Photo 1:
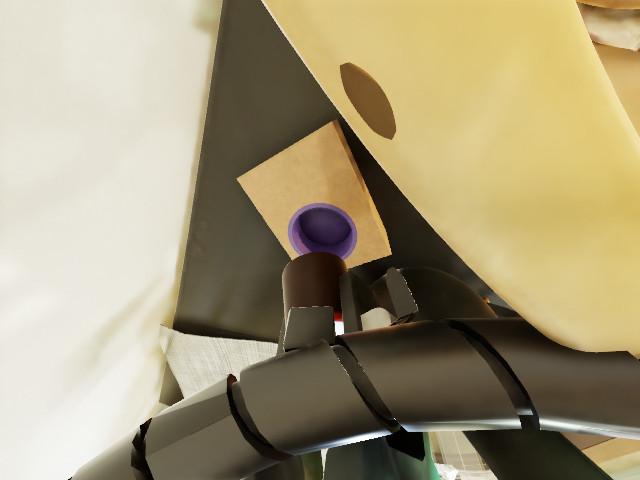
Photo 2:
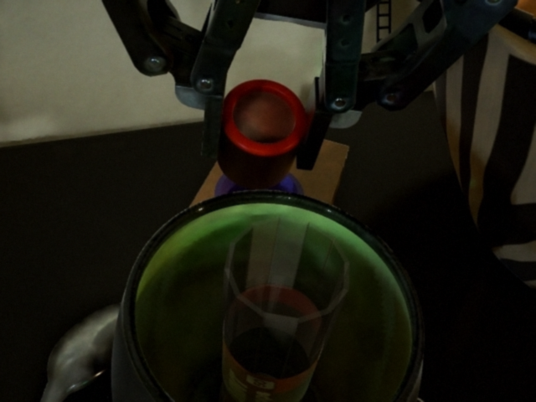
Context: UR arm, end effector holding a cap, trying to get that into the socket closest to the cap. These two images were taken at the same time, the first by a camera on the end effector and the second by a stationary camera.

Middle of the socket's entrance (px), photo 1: (321, 236)
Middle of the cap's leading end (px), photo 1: (315, 274)
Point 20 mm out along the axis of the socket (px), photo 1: (317, 251)
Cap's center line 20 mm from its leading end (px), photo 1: (320, 304)
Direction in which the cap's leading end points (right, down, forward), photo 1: [-0.16, -0.65, 0.74]
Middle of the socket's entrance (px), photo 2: (259, 193)
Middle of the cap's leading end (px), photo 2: (254, 153)
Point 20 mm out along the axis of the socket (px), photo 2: (262, 166)
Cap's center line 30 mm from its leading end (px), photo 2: (263, 122)
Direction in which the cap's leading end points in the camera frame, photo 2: [-0.15, 0.38, 0.91]
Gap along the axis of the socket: 33.4 mm
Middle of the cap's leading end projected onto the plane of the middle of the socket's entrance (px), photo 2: (250, 200)
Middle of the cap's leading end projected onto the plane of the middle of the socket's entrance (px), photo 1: (322, 245)
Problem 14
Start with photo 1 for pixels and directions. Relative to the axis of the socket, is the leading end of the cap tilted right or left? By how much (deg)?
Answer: Left, 19°
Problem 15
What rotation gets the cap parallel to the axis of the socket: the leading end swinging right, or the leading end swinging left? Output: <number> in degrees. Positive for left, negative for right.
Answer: -19
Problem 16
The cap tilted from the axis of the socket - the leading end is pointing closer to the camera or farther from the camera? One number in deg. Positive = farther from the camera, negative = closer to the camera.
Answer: -7
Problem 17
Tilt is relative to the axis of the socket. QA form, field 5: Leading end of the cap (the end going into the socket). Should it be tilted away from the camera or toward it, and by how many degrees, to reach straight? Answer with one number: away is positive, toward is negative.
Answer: 7°
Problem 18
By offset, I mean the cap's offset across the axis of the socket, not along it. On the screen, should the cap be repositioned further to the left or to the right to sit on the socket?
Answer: It should be repositioned further to the left.
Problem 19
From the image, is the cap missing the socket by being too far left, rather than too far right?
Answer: No
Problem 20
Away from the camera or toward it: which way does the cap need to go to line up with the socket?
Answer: toward
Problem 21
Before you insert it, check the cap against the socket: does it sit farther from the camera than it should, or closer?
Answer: Farther
